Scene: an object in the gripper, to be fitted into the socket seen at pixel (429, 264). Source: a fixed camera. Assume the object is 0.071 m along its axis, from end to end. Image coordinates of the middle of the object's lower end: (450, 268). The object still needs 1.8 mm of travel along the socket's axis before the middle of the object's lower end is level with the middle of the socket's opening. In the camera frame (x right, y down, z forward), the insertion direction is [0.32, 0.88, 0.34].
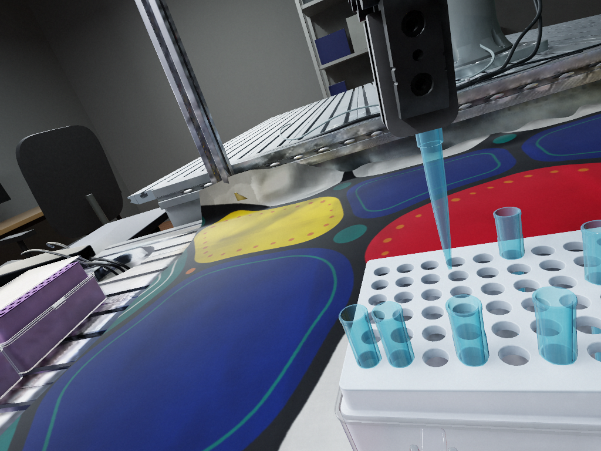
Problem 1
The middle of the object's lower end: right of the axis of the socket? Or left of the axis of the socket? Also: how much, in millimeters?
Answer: 7.4 mm right
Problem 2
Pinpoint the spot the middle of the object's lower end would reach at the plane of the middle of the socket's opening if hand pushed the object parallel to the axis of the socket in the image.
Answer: (450, 272)
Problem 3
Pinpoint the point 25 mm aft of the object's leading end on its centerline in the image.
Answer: (441, 213)
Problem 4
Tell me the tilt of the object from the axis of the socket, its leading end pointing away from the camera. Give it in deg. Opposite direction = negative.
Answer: -1
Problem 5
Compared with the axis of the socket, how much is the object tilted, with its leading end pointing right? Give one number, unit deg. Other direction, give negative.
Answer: -2
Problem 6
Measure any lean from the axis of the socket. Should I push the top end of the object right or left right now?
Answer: Left
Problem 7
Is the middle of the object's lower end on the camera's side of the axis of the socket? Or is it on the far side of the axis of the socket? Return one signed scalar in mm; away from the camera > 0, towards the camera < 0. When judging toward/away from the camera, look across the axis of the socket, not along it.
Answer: -8.2
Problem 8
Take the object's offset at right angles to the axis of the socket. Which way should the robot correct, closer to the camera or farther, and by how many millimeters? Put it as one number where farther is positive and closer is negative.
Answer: +8.2 mm
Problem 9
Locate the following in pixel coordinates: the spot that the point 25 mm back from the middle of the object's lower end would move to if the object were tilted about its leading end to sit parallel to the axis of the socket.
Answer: (438, 214)
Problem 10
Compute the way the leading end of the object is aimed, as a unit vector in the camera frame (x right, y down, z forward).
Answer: [0.28, 0.89, 0.35]
